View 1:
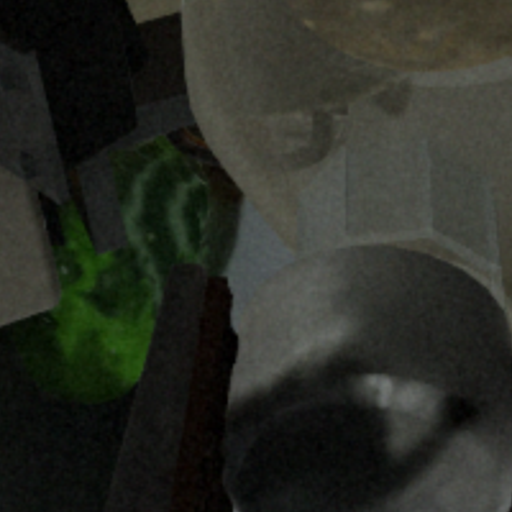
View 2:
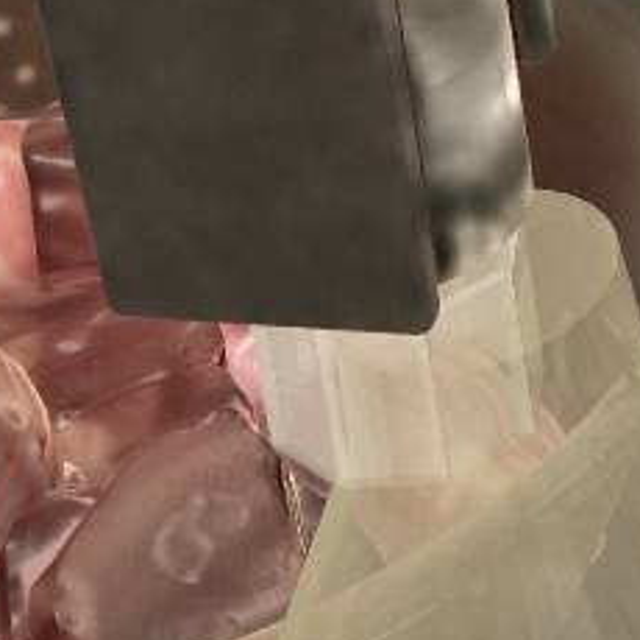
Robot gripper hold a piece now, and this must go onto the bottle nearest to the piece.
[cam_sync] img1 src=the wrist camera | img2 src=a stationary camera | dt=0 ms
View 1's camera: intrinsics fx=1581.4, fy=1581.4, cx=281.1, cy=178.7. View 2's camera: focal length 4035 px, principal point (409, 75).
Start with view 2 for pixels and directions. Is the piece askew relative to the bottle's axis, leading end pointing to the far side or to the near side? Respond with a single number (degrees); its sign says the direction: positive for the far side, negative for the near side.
1
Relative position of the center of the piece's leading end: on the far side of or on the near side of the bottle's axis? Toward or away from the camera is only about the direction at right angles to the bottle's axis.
near side
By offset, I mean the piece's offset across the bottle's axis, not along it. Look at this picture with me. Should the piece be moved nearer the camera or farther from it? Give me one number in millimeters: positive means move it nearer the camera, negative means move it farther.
-2.6 mm
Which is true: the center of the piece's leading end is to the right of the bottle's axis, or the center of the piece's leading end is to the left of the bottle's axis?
left
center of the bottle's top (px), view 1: (400, 308)
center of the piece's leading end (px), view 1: (374, 346)
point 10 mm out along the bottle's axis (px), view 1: (401, 374)
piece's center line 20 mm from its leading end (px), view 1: (368, 492)
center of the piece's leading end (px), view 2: (355, 203)
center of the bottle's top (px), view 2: (382, 249)
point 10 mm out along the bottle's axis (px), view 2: (365, 149)
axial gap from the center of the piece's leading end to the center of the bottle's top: 6.6 mm
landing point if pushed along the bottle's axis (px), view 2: (366, 269)
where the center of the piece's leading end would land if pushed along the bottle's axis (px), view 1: (374, 304)
